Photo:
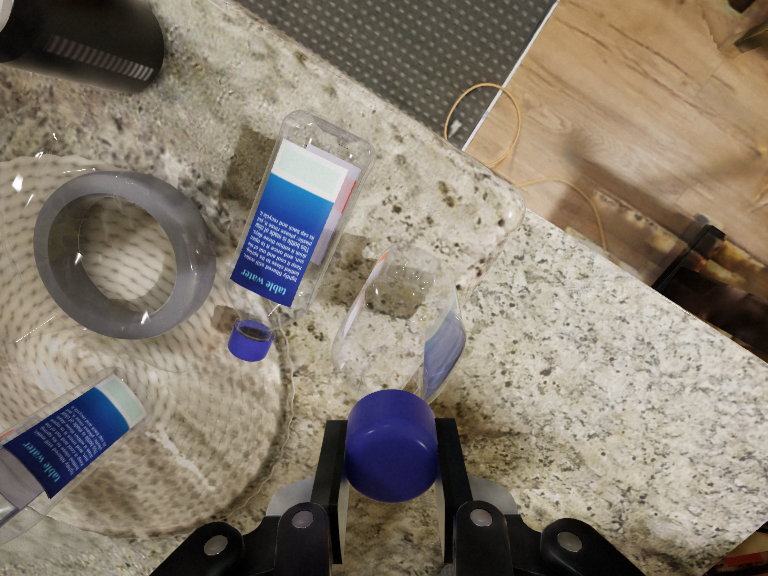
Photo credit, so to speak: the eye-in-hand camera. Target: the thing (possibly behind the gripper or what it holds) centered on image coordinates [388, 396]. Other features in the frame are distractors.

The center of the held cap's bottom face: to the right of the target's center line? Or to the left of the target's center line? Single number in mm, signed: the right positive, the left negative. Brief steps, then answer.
Leading end at (391, 428), target at (388, 396)
Gap along the axis ≈ 25.0 mm
Pushed straight on, it lands at (397, 392)
Its miss has a component of 8.3 px to the right
Scale that way ≈ 2.51 px/mm
Offset = 8.3 / 2.51 = 3.3 mm
Answer: 3.3
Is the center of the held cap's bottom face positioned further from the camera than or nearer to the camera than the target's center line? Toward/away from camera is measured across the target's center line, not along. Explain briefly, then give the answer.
Leading end at (391, 428), target at (388, 396)
Gap along the axis ≈ 25.0 mm
Pushed straight on, it lands at (397, 392)
Its miss has a component of 5.4 px nearer to the camera
Scale that way ≈ 2.23 px/mm
Offset = 5.4 / 2.23 = 2.4 mm
Answer: nearer
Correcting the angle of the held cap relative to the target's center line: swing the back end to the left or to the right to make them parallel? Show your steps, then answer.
Leading end at (391, 428)
20 mm back along its center line: (391, 469)
If it were straight, that would be at (385, 467)
The difference has a component of 6.3 px to the right
At about 3.35 px/mm, that's 6.3 / 3.35 = 1.9 mm
Its back end leans asin(1.9 / 20) = 5° that way, so its leading end points to the left
Answer: left
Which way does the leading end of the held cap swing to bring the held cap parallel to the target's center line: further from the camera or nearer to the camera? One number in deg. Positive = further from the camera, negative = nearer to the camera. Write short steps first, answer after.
Leading end at (391, 428)
20 mm back along its center line: (391, 469)
If it were straight, that would be at (385, 467)
The difference has a component of 1.7 px further from the camera
At about 2.82 px/mm, that's 1.7 / 2.82 = 0.6 mm
Its back end leans asin(0.6 / 20) = 2° that way, so its leading end points nearer to the camera
Answer: 2
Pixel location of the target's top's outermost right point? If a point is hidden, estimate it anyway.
(419, 402)
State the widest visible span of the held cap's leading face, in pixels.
91 px
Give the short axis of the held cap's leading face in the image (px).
77 px
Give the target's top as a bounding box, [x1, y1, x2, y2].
[357, 367, 419, 423]
